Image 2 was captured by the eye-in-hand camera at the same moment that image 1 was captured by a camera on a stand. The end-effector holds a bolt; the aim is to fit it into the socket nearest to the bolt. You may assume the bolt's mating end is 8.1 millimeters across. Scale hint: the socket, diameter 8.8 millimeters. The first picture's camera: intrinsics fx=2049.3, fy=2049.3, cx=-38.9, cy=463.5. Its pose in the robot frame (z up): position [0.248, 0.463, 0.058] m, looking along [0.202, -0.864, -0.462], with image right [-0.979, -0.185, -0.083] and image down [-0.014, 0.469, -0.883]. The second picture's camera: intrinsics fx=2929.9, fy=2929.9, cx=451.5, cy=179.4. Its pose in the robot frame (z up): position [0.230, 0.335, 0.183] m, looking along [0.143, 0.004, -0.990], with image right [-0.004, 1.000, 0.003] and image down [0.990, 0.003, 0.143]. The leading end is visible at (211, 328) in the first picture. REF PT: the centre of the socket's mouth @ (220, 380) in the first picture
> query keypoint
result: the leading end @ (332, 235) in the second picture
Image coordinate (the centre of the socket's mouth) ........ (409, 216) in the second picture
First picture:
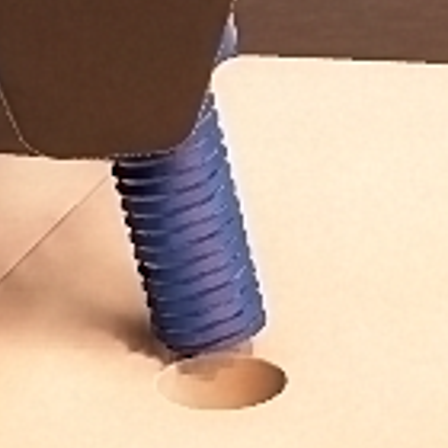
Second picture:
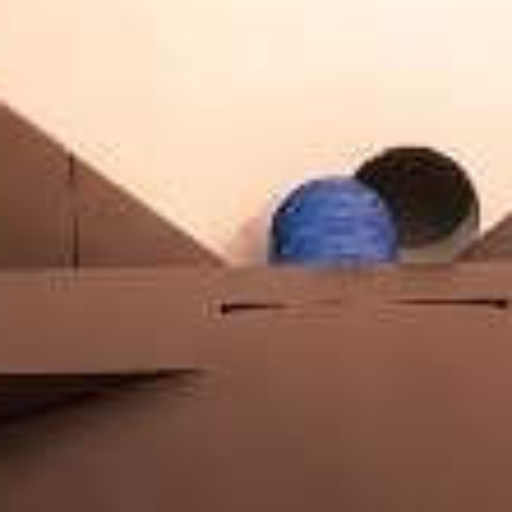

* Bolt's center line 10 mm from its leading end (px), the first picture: (180, 203)
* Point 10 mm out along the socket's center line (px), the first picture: (217, 247)
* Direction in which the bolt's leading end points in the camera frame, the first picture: [0.28, 0.84, 0.47]
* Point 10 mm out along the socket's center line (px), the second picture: (407, 241)
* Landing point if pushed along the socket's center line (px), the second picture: (333, 231)
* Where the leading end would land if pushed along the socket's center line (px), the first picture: (212, 350)
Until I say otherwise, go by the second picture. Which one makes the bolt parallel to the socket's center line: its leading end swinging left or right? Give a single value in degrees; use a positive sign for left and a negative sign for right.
-3
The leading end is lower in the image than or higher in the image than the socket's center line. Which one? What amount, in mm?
Lower, 1.0 mm
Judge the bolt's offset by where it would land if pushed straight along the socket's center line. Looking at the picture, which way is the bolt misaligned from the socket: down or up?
Down
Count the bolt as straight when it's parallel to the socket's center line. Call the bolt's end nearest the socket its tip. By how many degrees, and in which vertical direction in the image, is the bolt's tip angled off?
11° up
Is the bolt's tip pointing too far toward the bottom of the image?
No
